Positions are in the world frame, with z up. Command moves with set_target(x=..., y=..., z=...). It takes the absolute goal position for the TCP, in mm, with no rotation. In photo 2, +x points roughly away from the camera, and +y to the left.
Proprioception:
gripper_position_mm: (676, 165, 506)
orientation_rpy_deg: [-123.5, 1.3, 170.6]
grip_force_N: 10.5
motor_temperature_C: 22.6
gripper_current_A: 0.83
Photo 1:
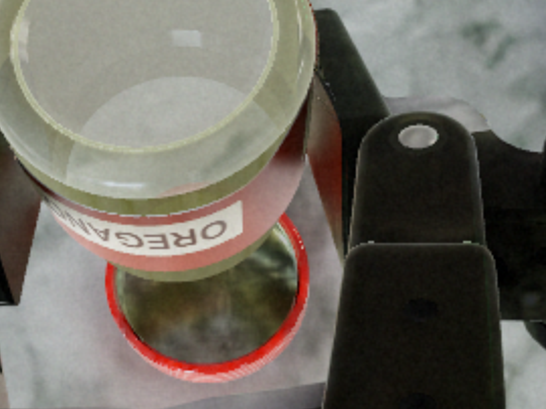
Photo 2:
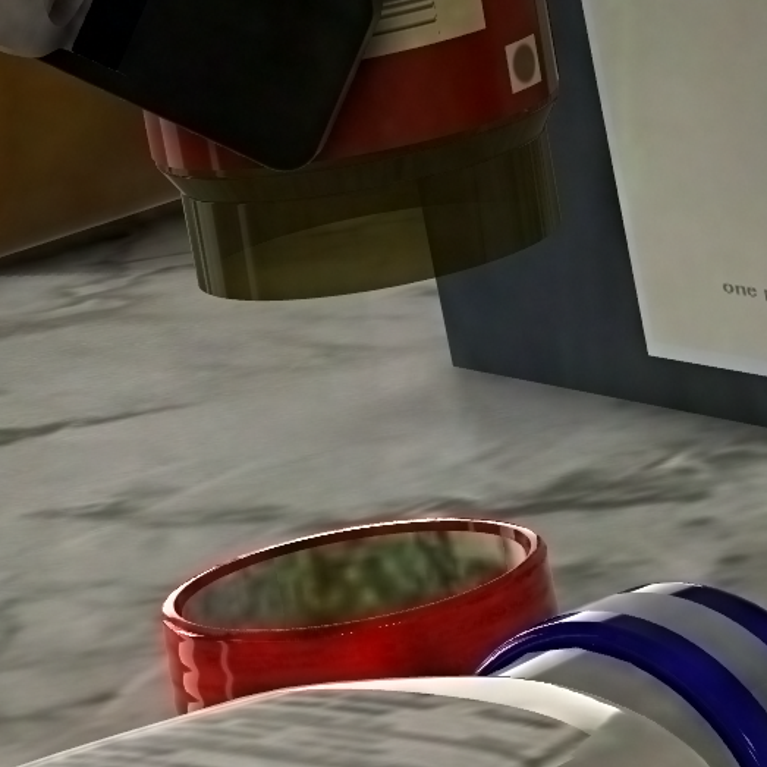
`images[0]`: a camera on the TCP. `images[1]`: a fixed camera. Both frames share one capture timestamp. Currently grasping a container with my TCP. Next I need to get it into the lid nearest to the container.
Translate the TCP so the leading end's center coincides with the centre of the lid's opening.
set_target(x=676, y=174, z=471)

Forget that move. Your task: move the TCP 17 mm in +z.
set_target(x=676, y=165, z=523)
